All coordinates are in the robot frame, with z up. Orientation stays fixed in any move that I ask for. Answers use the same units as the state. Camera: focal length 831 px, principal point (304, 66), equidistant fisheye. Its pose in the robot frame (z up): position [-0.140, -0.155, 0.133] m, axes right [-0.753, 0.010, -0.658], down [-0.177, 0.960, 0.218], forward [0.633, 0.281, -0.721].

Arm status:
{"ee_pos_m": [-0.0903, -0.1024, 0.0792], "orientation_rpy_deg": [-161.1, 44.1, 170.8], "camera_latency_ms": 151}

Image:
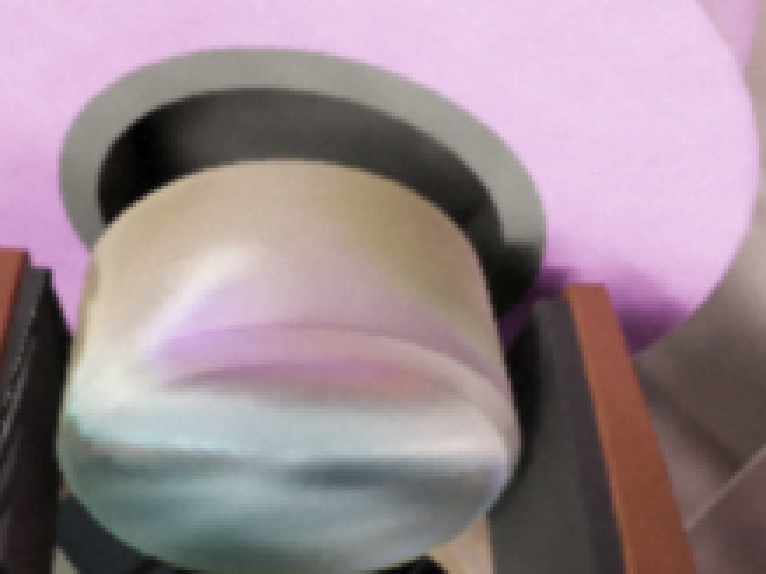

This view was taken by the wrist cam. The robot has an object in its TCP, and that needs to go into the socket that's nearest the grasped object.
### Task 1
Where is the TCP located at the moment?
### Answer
[-0.0903, -0.1024, 0.0792]
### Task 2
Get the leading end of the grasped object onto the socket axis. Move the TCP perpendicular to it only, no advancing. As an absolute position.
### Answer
[-0.0913, -0.1055, 0.0804]
